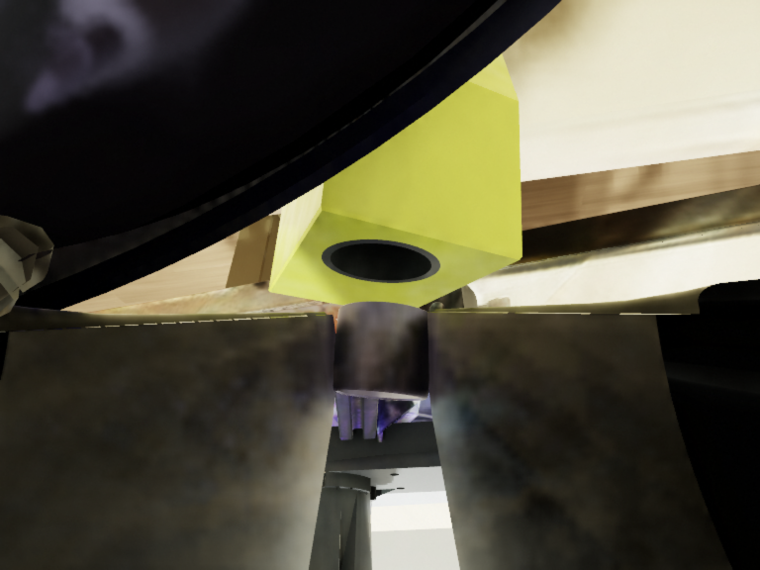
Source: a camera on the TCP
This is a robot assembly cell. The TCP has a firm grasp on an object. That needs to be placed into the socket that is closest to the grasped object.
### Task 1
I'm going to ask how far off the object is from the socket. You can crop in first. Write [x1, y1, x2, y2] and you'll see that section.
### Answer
[240, 190, 510, 460]
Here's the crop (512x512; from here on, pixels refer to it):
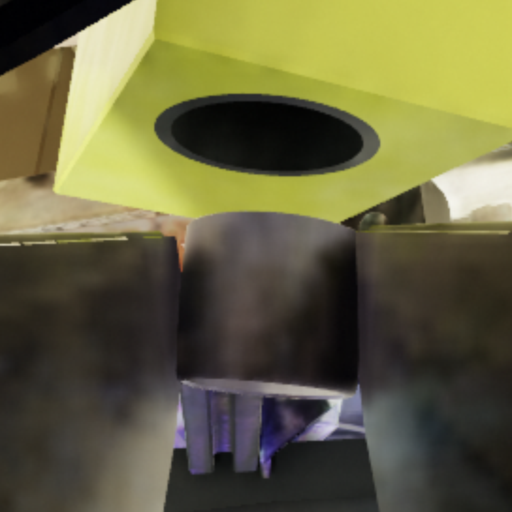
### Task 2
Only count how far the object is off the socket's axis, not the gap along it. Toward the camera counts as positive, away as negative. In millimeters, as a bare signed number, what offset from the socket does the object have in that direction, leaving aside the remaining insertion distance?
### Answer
-5.1
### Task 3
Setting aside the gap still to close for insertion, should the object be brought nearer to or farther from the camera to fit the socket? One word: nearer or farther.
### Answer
nearer
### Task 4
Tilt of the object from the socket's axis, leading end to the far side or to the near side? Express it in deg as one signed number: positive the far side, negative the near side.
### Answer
0.5
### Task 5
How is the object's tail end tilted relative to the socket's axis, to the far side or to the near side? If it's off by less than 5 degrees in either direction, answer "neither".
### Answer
neither
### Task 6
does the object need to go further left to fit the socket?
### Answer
yes
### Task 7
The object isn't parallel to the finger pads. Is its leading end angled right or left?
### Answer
right
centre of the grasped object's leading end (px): (276, 237)
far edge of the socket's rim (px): (265, 170)
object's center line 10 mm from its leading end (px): (267, 336)
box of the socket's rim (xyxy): [170, 101, 363, 171]
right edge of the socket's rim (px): (362, 147)
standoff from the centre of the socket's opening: 8.3 mm
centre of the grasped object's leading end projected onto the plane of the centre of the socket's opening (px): (282, 158)
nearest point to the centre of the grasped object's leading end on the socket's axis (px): (259, 222)
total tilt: 0.7 degrees
